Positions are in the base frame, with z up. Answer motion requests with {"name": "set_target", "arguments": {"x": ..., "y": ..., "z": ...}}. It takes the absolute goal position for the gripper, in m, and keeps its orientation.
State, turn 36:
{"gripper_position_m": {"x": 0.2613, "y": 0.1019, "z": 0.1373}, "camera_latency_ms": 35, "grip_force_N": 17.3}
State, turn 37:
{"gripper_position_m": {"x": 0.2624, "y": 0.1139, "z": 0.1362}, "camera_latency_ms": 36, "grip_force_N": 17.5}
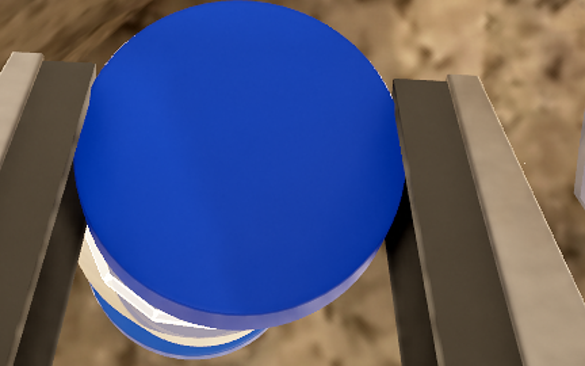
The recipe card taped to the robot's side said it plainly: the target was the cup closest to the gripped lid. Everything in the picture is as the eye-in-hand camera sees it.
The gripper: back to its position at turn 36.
{"name": "set_target", "arguments": {"x": 0.2613, "y": 0.1019, "z": 0.1373}}
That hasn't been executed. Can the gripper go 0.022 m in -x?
{"name": "set_target", "arguments": {"x": 0.2404, "y": 0.1139, "z": 0.1362}}
